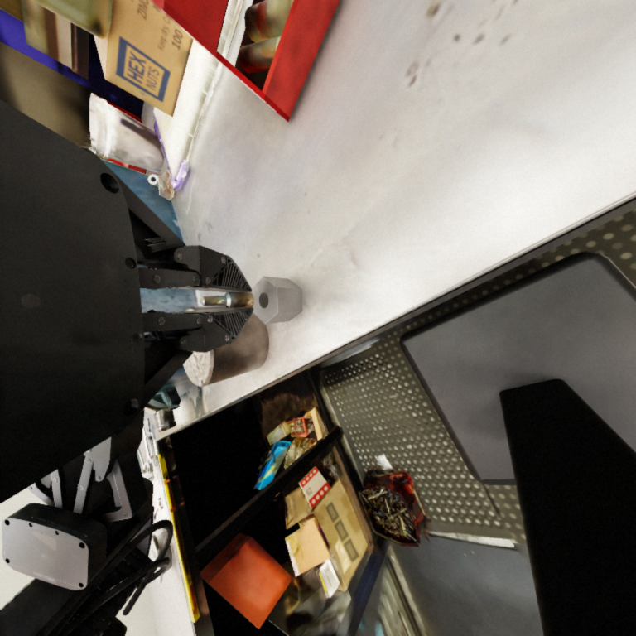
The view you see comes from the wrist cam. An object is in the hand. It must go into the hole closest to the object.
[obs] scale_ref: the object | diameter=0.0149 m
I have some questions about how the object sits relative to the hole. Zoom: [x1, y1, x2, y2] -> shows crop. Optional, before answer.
[190, 250, 300, 360]
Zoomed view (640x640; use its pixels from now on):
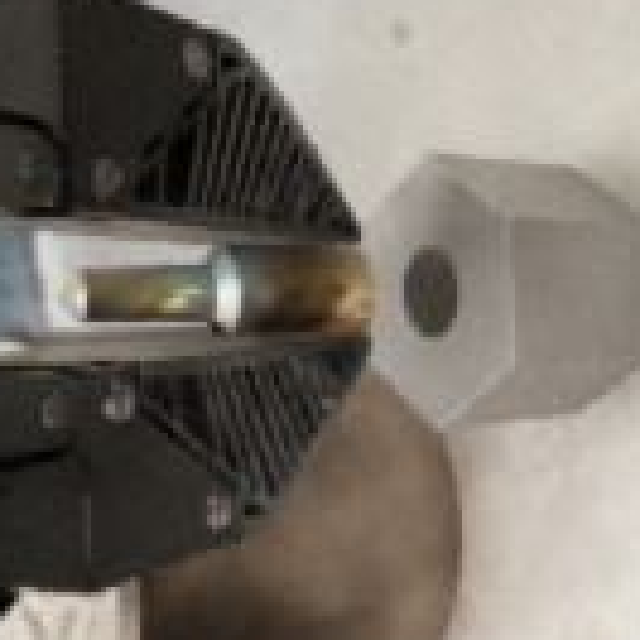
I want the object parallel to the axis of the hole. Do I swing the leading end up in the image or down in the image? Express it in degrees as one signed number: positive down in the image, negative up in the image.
1
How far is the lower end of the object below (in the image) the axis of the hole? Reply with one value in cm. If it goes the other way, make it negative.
-0.06
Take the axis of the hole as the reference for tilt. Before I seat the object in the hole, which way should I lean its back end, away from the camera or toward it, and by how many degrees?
Toward the camera, by 8 degrees.
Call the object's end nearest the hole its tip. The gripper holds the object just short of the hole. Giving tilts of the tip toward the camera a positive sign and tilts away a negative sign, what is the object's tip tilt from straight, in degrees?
+8°
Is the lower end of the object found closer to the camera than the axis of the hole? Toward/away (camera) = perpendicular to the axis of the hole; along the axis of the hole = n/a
No
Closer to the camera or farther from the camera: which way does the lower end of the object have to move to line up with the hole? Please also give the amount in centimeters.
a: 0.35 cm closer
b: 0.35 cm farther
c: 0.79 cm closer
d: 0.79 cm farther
a
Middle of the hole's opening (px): (430, 292)
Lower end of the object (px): (354, 289)
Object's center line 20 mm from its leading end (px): (232, 292)
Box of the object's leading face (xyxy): [335, 244, 375, 334]
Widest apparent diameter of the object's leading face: 90 px
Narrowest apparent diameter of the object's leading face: 39 px
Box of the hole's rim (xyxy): [403, 247, 459, 337]
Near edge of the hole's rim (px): (459, 292)
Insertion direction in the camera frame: [0.62, -0.08, 0.78]
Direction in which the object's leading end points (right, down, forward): [0.73, -0.08, 0.68]
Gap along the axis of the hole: 1.27 cm
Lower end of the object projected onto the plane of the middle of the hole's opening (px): (418, 289)
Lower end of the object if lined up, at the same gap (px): (366, 293)
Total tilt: 8 deg
